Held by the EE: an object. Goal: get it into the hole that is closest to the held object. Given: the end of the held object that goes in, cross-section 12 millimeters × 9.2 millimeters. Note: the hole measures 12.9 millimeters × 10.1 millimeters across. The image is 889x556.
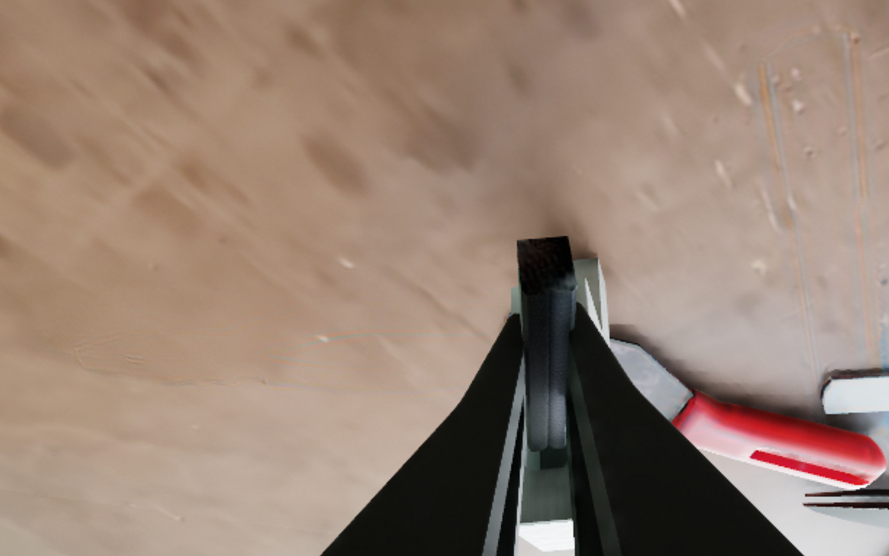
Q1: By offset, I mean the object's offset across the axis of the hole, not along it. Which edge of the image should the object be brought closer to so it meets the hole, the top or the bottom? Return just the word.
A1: bottom
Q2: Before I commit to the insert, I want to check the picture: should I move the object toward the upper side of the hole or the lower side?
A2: Move it toward the lower side in the picture.
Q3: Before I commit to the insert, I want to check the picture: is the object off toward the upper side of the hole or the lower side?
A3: It's off toward the upper side in the picture.
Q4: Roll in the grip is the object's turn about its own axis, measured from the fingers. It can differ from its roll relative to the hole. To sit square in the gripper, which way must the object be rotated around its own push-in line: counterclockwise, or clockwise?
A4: It must be rotated clockwise, by 6.1 degrees.
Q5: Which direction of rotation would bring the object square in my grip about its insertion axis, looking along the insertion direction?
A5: Clockwise
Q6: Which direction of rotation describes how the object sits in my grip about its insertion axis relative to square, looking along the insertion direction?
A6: Counterclockwise
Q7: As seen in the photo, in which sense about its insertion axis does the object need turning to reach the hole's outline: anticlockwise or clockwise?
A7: clockwise
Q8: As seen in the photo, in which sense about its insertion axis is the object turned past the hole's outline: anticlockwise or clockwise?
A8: anticlockwise
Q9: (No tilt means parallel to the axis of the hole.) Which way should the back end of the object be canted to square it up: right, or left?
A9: It should be canted left.
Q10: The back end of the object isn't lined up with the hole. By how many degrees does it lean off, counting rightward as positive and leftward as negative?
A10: +11.7°
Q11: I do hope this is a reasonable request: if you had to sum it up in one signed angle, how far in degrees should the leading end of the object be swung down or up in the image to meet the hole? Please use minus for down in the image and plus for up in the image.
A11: +7.5°
